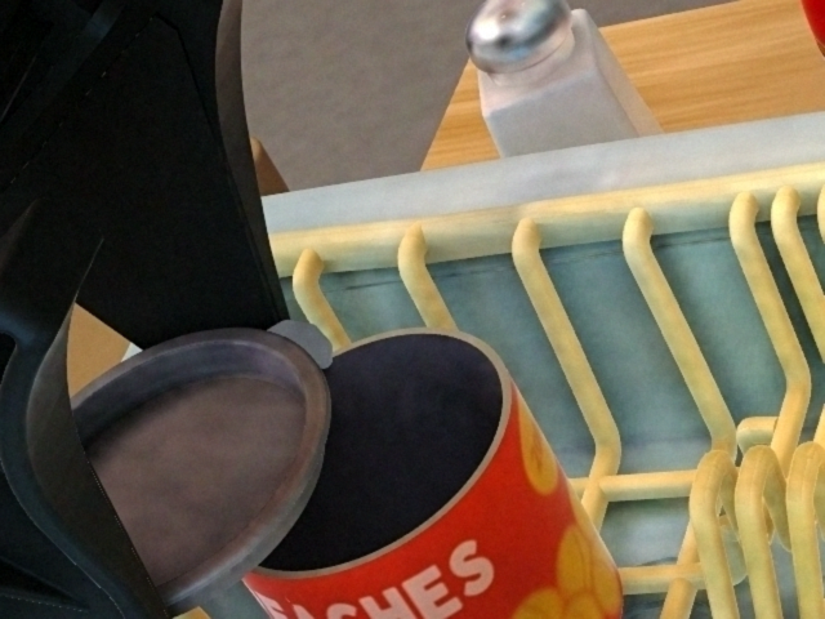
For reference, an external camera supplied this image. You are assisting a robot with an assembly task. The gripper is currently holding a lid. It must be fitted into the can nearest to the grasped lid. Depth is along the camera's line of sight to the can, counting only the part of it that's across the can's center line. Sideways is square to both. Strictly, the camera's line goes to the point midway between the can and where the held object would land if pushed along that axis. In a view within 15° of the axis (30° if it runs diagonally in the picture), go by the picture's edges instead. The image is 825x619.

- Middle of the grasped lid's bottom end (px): (176, 497)
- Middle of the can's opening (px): (357, 449)
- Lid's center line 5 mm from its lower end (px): (162, 478)
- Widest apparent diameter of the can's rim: 320 px
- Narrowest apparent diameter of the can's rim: 192 px
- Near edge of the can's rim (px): (419, 531)
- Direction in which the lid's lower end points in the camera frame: [0.42, 0.69, 0.60]
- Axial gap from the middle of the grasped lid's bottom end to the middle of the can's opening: 19.4 mm
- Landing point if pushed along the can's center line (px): (228, 569)
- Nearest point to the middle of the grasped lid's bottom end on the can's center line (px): (309, 375)
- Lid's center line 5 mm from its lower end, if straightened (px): (162, 478)

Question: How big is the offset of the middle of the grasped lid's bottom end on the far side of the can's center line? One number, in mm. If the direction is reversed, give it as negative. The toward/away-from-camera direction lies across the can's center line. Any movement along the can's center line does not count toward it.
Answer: -7.7

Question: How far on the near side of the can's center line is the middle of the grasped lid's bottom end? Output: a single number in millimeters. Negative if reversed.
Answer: 7.7

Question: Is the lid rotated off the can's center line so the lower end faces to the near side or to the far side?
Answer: Far side
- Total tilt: 1.7°
